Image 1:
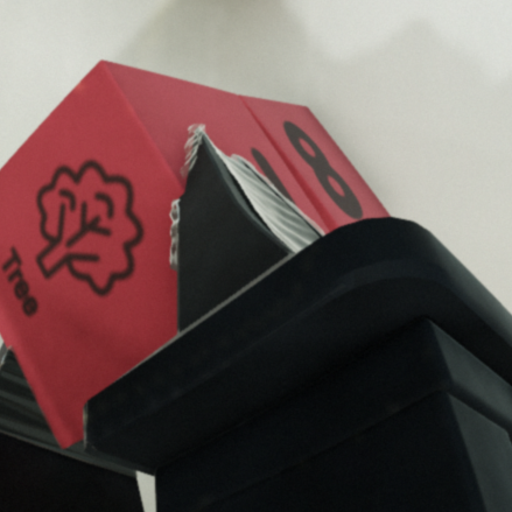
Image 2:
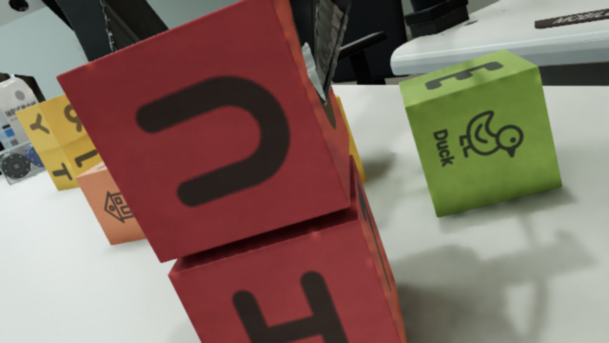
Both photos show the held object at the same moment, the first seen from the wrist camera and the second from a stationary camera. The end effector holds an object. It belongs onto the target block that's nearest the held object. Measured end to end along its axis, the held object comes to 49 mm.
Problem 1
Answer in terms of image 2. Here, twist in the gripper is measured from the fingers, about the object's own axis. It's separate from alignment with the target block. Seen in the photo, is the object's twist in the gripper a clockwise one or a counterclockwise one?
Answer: It's a clockwise twist.
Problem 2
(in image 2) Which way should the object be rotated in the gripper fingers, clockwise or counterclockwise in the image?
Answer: Counterclockwise
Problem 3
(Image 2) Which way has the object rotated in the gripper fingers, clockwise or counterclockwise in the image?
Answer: Clockwise
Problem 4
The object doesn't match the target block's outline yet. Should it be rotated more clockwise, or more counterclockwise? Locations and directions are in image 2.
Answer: It should be rotated more counterclockwise.
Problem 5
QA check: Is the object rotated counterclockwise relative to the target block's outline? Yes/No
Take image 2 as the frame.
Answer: No
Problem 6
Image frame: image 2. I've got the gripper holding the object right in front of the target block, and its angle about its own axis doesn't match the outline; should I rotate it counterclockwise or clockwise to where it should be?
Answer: Rotate it 2° counterclockwise.
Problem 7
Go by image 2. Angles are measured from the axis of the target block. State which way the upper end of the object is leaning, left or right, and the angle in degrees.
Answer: Left, 2 degrees
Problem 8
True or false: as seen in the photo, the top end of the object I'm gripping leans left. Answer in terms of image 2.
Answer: True
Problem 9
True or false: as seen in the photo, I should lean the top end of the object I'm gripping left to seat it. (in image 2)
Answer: False
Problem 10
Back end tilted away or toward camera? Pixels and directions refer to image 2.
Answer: toward
